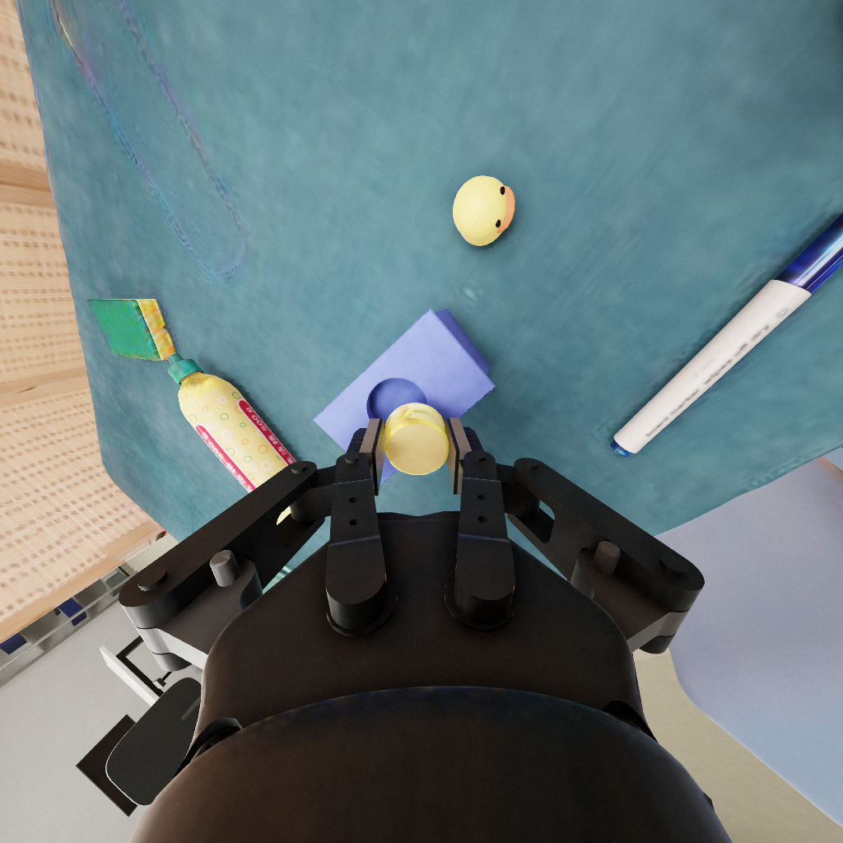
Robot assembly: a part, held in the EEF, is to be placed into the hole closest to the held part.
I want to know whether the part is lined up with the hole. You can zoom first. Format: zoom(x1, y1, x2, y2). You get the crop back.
zoom(340, 310, 510, 480)
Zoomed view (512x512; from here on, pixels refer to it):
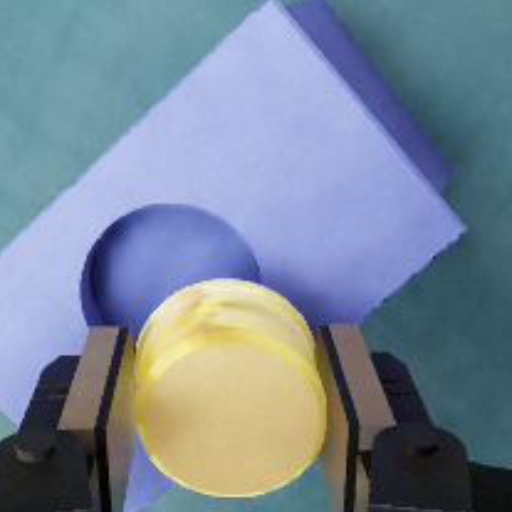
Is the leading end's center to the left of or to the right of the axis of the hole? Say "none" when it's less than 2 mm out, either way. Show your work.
Leading end at [226, 362], hole at [171, 293]
Gap along the axis ≈ 9.1 mm
Pushed straight in, it lands at [225, 349]
Its miss has a component of 53.2 px to the right
Scale that way ≈ 5.2 px/mm
Offset = 53.2 / 5.2 = 10.2 mm
So: Right
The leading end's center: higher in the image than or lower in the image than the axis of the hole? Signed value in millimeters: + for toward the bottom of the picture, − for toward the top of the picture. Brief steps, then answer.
Leading end at [226, 362], hole at [171, 293]
Gap along the axis ≈ 9.1 mm
Pushed straight in, it lands at [225, 349]
Its miss has a component of 56.1 px toward the bottom of the picture
Scale that way ≈ 5.08 px/mm
Offset = 56.1 / 5.08 = 11.0 mm
So: 11.0
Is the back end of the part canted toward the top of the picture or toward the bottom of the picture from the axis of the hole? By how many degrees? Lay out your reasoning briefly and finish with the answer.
Leading end at [226, 362]
20 mm back along its center line: [228, 414]
If it were straight, that would be at [227, 395]
The difference has a component of 18.7 px toward the bottom of the picture
At about 5.85 px/mm, that's 18.7 / 5.85 = 3.2 mm
Its back end leans asin(3.2 / 20) = 9° that way, so its leading end points toward the top of the picture
So: Down, 9°
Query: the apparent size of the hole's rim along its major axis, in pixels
183 px
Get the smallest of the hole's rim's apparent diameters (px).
175 px
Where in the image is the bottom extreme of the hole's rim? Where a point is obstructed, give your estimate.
[173, 381]
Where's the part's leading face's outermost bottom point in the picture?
[226, 441]
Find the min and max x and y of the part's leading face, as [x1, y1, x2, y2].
[136, 278, 315, 439]
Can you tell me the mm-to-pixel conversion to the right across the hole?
5.3
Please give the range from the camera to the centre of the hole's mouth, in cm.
17.2 cm
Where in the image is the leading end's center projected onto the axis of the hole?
[169, 303]
